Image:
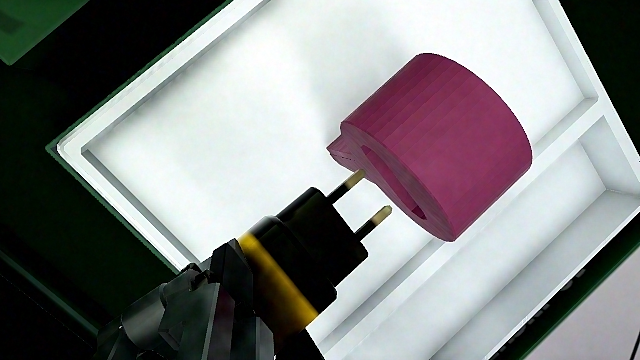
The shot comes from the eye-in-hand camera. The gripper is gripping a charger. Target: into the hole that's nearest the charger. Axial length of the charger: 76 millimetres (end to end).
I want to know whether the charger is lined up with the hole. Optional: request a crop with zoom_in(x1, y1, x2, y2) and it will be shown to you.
zoom_in(160, 50, 440, 330)
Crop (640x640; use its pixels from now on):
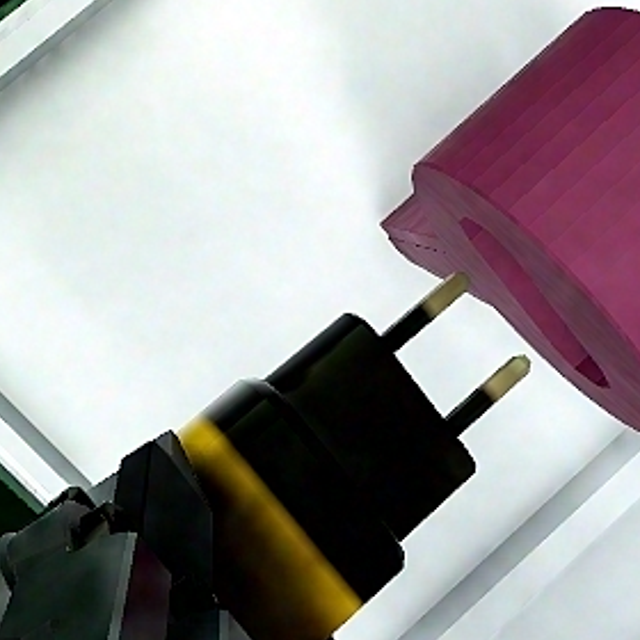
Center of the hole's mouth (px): (534, 304)
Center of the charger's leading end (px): (496, 318)
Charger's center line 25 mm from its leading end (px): (386, 414)
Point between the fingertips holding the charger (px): (228, 530)
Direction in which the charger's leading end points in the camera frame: [0.75, -0.63, 0.22]
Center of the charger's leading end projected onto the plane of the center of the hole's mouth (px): (523, 293)
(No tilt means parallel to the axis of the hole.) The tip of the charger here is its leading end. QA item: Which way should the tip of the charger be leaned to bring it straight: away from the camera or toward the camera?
The tip should be leaned 7° toward the camera.
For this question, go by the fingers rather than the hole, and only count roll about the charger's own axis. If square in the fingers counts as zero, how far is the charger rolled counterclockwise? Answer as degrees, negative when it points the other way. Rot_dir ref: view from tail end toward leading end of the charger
+6
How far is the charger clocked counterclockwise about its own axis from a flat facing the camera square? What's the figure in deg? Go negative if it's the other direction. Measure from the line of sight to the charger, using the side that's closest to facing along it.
-18
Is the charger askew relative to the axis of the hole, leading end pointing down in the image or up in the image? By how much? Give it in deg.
1 deg down
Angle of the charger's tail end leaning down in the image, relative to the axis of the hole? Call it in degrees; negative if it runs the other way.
-1
